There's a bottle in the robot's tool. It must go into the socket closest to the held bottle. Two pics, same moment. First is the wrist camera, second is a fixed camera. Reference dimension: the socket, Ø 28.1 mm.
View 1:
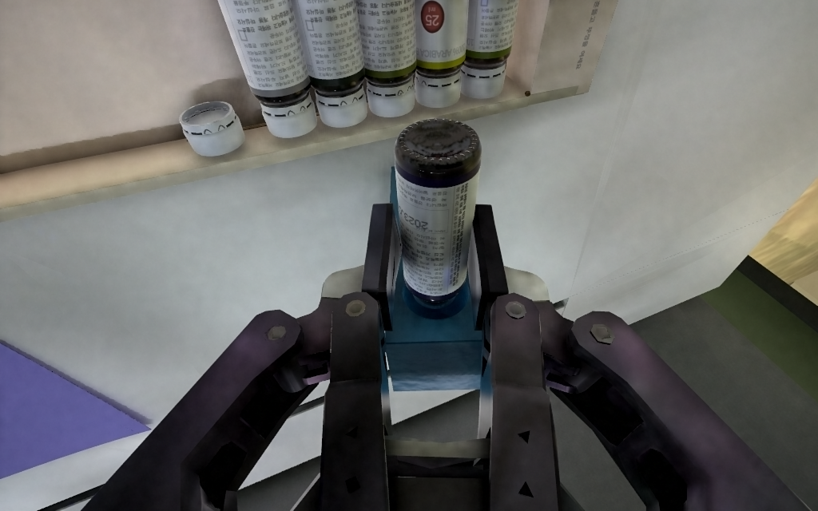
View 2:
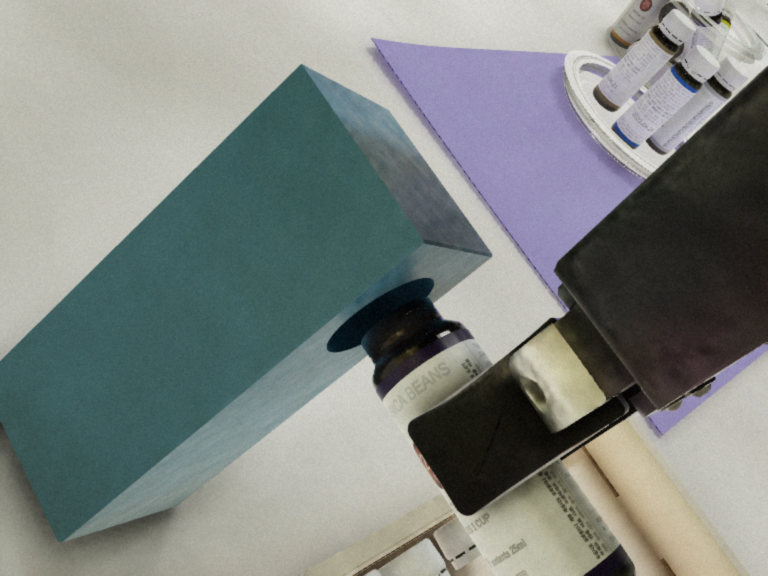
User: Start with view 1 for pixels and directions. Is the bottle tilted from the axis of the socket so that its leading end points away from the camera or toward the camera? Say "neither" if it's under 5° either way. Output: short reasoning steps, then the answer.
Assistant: Leading end at (434, 290)
50 mm back along its center line: (436, 196)
If it were straight, that would be at (435, 194)
The difference has a component of 1.9 px toward the camera
At about 2.07 px/mm, that's 1.9 / 2.07 = 0.9 mm
Its tail end leans asin(0.9 / 50) = 1° that way, so its leading end points away from the camera
Final answer: neither
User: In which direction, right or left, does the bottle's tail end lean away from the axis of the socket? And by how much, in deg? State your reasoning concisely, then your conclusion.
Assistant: Leading end at (434, 290)
50 mm back along its center line: (436, 196)
If it were straight, that would be at (435, 194)
The difference has a component of 1.4 px right
At about 3.24 px/mm, that's 1.4 / 3.24 = 0.4 mm
Its tail end leans asin(0.4 / 50) = 0° that way
Final answer: 0°
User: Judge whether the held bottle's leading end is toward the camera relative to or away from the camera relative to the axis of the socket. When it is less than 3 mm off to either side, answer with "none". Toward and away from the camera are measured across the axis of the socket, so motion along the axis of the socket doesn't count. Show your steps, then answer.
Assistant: View 1: leading end at (434, 290), socket at (435, 290)
View 2: leading end at (395, 322), socket at (381, 316)
Let g be the gap along the axis, d the offset away from view 1's camera, and s the offset to the right in view 1
s ≈ -0.5 mm
In view 1 it looks 0.3 mm out along the axis: 0.59 g + 0.81 d = 0.3
In view 2 it looks 2.9 mm out along the axis: 0.97 g + 0.08 d - 0.24 s = 2.9
Solving: g = 3.0 mm, d = -1.8 mm
Final answer: none
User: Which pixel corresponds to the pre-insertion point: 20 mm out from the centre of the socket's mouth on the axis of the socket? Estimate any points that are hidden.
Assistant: (436, 259)
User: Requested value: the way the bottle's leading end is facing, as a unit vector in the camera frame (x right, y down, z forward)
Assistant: [0.04, 0.65, 0.76]
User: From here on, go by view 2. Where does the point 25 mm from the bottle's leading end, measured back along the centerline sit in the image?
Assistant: (460, 416)
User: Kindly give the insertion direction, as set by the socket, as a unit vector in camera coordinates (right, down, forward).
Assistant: [-0.53, -0.80, 0.28]
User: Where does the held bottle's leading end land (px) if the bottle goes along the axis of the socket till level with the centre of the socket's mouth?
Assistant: (388, 311)
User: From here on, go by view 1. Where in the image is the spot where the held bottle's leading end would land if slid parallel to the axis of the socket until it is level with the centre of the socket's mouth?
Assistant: (434, 294)
